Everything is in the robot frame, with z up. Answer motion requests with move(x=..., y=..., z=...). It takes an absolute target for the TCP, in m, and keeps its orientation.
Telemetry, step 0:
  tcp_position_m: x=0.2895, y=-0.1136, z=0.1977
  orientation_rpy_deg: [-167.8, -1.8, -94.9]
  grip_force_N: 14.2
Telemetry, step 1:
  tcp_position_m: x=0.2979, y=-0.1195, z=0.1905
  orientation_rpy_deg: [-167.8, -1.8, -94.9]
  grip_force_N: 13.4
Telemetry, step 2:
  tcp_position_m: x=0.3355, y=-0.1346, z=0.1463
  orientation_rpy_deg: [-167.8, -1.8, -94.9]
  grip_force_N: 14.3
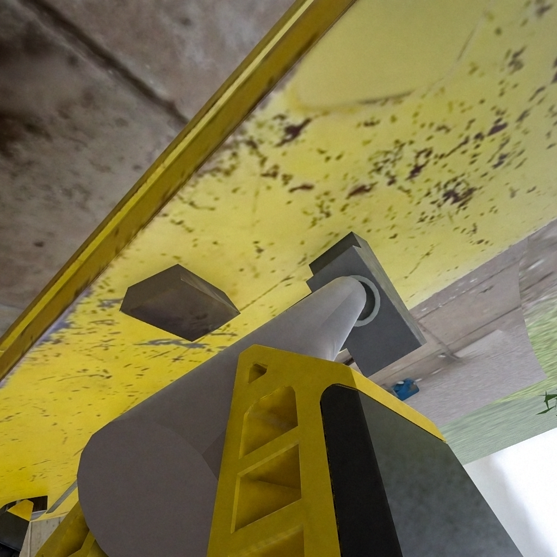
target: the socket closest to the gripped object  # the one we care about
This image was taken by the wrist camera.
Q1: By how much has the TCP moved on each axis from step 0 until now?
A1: x=0.0460, y=-0.0210, z=-0.0514
